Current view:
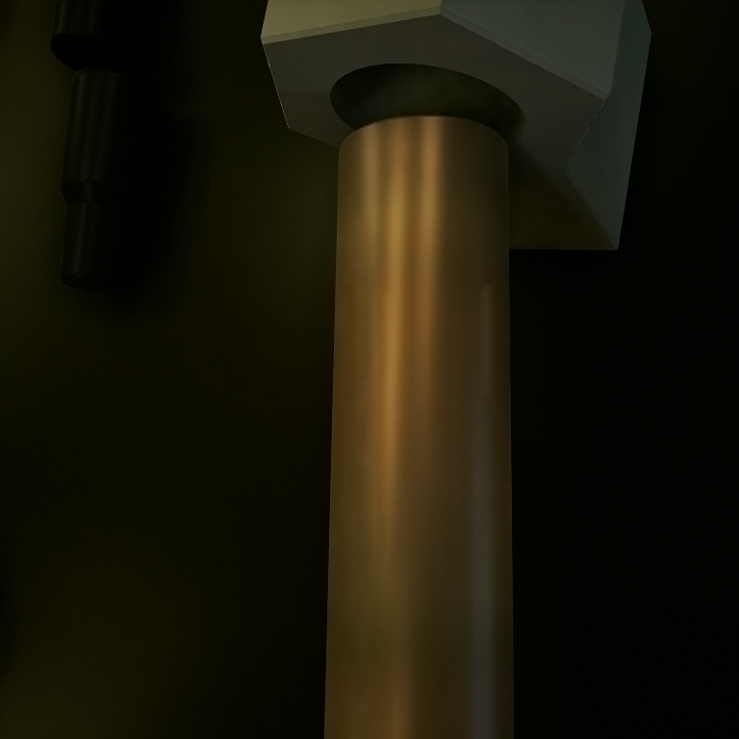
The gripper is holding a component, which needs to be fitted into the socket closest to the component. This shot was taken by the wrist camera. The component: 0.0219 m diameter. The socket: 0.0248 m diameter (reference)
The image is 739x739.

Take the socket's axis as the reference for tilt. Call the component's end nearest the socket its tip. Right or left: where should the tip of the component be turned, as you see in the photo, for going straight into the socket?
right
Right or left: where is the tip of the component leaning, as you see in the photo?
left
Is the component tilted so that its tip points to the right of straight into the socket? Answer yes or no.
no
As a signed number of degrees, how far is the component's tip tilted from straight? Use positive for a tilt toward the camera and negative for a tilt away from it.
-3°
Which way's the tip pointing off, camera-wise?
Away from the camera.
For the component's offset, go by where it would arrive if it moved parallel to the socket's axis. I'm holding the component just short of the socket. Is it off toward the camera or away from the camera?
It's off away from the camera.
